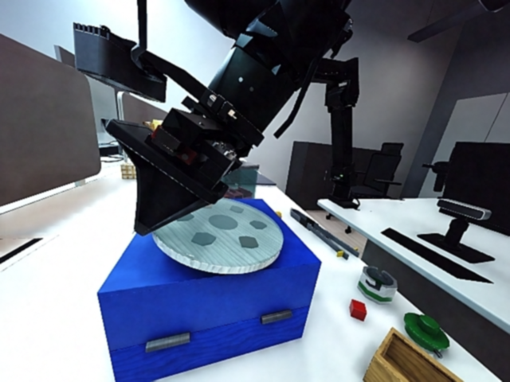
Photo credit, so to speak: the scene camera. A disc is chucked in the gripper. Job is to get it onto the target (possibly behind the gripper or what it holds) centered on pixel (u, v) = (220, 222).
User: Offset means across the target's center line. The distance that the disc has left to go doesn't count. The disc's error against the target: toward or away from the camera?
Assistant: Toward
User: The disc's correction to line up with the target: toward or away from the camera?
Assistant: Away
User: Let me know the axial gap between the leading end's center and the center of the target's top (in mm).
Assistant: 12.4
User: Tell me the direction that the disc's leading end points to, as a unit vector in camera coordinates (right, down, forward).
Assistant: [-0.26, 0.93, 0.26]
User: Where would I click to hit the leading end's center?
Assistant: [222, 227]
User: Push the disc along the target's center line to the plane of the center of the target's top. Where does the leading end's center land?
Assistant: [221, 237]
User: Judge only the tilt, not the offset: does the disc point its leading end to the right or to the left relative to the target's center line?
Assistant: Left
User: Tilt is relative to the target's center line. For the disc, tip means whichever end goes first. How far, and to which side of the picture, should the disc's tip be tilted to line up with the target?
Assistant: 9° to the right
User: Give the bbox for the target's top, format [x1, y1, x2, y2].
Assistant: [95, 198, 322, 293]
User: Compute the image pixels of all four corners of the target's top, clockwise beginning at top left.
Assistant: [158, 198], [262, 198], [322, 262], [95, 293]
